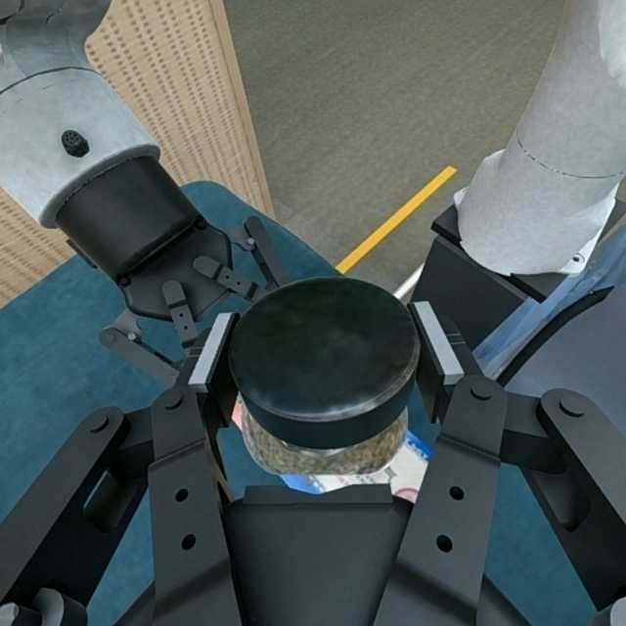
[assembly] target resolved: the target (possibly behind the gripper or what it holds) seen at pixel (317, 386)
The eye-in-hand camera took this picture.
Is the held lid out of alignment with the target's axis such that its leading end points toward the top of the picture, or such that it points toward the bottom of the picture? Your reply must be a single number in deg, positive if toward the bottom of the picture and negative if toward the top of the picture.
21

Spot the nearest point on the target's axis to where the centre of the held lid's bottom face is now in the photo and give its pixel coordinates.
[314, 371]

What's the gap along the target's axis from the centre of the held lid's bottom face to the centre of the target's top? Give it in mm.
Can't tell exactly from nearly end-on: about 16 to 32 mm. A side view would help.

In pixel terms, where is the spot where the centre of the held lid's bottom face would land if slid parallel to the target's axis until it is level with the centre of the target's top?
[327, 383]

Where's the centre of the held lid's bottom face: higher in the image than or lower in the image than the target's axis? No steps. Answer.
higher

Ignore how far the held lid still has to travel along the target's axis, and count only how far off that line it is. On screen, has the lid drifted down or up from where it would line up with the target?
Up

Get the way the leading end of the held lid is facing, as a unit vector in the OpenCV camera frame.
[0.11, 0.73, 0.67]

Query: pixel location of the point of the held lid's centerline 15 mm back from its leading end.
[322, 341]

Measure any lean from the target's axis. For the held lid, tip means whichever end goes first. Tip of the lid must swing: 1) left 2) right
1

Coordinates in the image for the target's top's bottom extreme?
[318, 458]

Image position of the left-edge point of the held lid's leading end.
[243, 372]

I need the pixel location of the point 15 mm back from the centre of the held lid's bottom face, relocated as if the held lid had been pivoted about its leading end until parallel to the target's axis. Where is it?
[324, 355]
